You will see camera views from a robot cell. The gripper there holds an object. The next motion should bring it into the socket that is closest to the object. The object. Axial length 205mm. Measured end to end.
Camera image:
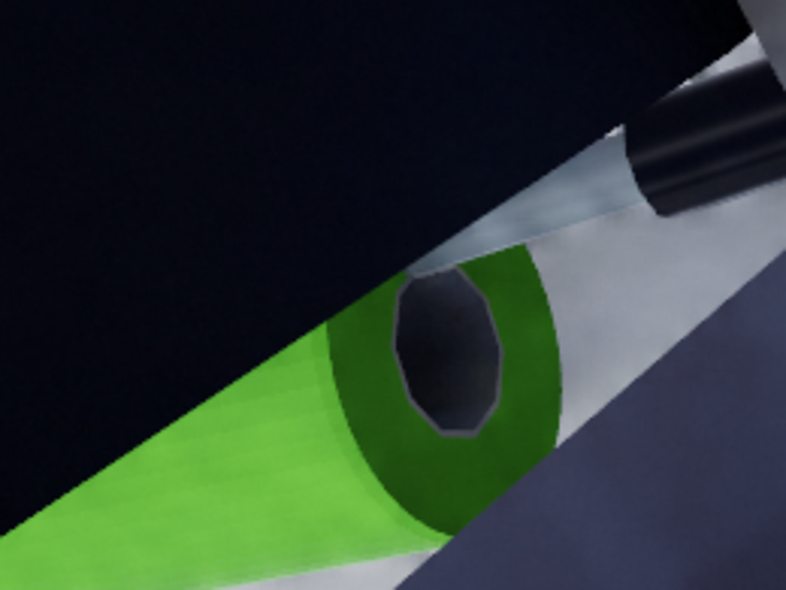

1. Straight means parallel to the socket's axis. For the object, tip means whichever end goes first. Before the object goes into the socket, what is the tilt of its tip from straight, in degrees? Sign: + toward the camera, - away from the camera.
+9°
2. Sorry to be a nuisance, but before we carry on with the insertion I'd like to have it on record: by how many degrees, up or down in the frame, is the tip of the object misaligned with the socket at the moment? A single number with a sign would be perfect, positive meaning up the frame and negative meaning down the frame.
-4°
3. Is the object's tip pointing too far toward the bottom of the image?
Yes
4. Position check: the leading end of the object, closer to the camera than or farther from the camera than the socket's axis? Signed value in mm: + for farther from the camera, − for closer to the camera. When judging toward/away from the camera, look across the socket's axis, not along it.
-2
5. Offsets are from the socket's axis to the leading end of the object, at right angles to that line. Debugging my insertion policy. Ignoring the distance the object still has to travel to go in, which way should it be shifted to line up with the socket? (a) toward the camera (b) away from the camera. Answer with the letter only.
b
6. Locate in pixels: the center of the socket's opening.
(448, 348)
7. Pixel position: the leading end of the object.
(406, 244)
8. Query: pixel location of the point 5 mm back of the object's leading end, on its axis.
(527, 203)
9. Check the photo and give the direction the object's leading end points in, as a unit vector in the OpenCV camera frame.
[-0.86, 0.33, 0.39]
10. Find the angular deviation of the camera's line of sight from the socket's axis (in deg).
53
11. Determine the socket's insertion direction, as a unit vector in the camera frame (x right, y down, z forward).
[-0.80, 0.26, 0.55]
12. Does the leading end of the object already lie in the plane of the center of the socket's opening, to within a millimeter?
Yes
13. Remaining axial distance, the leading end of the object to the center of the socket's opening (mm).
1 mm
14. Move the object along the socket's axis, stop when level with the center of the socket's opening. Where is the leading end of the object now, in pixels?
(394, 247)
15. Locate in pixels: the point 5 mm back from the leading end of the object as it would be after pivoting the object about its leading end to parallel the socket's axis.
(518, 216)
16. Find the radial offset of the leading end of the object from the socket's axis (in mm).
4
